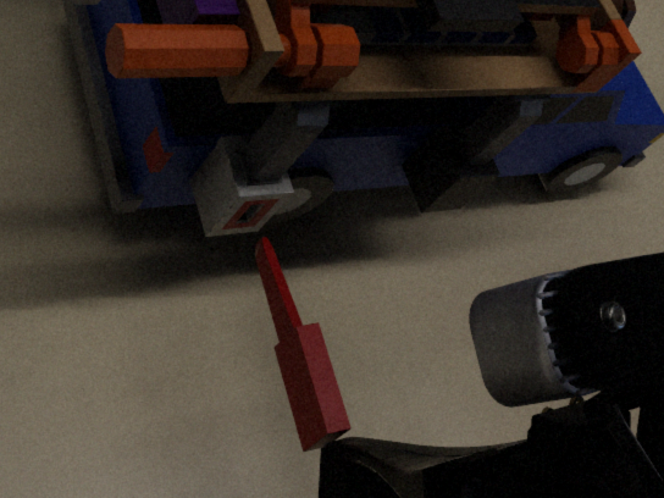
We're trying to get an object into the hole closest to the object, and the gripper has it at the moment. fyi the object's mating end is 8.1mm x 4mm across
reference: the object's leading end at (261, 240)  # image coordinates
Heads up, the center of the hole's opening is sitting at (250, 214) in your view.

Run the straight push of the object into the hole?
No. Shift the object 0.1 cm left and 0.9 cm closer to the camera. Then slide it straight in.
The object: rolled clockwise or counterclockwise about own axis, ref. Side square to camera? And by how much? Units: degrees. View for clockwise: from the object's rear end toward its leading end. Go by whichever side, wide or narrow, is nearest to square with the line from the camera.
Clockwise, 30°
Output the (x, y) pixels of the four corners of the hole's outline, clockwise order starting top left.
(252, 205), (264, 204), (248, 222), (236, 223)
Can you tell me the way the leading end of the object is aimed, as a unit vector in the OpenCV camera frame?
[-0.31, -0.80, 0.51]
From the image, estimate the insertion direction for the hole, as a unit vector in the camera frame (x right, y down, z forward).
[-0.32, -0.80, 0.51]
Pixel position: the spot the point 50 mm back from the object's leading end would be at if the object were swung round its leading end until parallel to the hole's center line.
(301, 377)
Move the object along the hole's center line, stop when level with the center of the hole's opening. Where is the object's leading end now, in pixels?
(255, 222)
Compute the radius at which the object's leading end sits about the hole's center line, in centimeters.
0.9 cm
